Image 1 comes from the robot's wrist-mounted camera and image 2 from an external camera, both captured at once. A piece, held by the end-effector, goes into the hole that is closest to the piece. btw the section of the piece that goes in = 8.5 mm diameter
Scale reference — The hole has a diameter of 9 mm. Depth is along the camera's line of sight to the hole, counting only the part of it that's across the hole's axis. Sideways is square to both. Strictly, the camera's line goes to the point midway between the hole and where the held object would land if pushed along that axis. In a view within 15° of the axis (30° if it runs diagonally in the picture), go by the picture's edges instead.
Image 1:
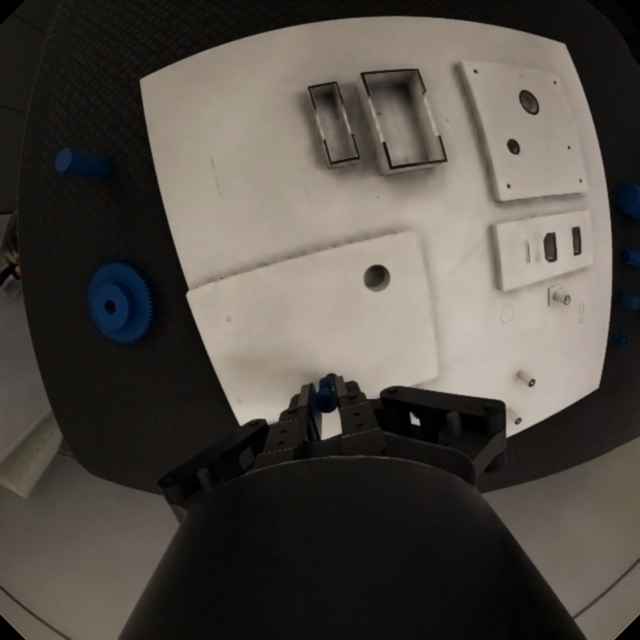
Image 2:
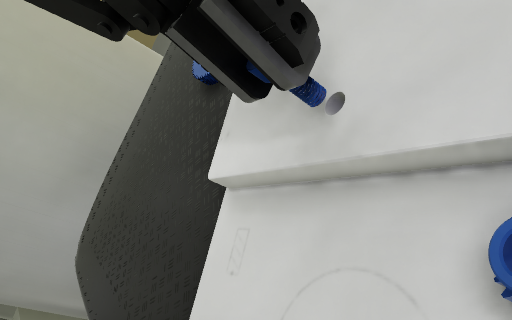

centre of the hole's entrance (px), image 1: (331, 379)
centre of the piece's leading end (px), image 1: (325, 382)
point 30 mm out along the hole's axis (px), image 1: (335, 403)
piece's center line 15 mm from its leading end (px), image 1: (326, 393)
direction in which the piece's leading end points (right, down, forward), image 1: [-0.01, -0.26, 0.96]
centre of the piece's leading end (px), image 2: (318, 97)
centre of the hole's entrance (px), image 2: (334, 103)
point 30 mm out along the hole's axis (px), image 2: (271, 59)
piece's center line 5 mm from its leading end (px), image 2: (308, 90)
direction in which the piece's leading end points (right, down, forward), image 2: [0.76, 0.42, 0.50]
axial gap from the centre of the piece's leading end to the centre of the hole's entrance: 4 mm
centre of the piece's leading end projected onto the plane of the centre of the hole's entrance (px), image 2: (326, 103)
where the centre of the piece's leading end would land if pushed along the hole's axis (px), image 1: (325, 379)

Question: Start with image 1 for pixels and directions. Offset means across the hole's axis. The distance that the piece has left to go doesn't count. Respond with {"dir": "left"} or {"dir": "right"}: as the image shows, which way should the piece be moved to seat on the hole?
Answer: {"dir": "right"}

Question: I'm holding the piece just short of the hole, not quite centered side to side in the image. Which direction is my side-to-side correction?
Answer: Rightward.

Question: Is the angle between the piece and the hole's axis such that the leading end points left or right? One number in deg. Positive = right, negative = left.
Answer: +1.9

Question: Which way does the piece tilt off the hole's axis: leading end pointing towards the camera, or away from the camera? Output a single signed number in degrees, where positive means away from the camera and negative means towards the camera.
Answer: +2.4

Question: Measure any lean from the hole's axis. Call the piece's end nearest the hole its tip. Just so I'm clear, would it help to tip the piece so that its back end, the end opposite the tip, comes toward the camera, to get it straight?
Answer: No
